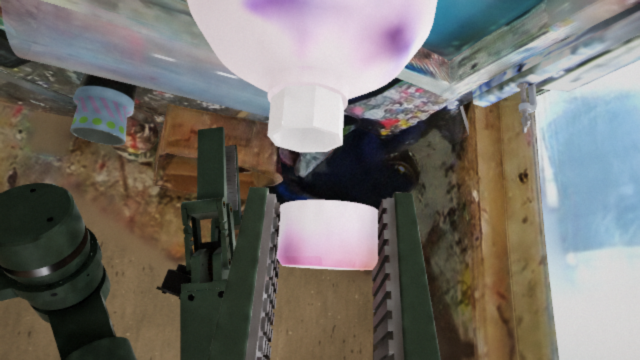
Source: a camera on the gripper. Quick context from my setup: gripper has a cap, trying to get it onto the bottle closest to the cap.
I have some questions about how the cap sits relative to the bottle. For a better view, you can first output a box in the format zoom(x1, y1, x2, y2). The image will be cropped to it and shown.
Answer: zoom(280, 100, 500, 320)
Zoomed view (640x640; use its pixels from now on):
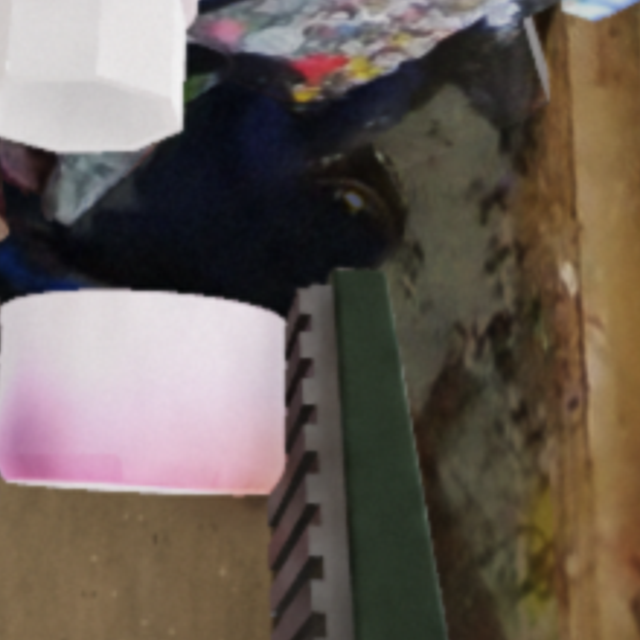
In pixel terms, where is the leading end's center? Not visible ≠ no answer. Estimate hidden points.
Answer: (142, 319)
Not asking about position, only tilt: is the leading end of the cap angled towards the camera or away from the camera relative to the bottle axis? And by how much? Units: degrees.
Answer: 0°
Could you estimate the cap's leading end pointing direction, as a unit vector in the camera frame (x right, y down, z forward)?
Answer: [0.05, -0.96, 0.26]
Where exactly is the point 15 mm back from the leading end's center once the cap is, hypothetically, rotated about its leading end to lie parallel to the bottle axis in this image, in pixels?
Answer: (135, 477)
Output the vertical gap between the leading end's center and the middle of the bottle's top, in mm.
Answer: 20.7 mm
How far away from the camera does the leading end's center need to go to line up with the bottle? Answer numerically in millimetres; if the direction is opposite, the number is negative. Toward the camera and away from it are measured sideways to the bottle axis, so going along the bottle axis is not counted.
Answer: 0.6
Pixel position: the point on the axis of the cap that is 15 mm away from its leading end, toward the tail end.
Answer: (136, 478)
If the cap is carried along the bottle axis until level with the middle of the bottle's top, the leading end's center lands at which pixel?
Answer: (151, 119)
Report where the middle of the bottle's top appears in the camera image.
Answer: (74, 116)
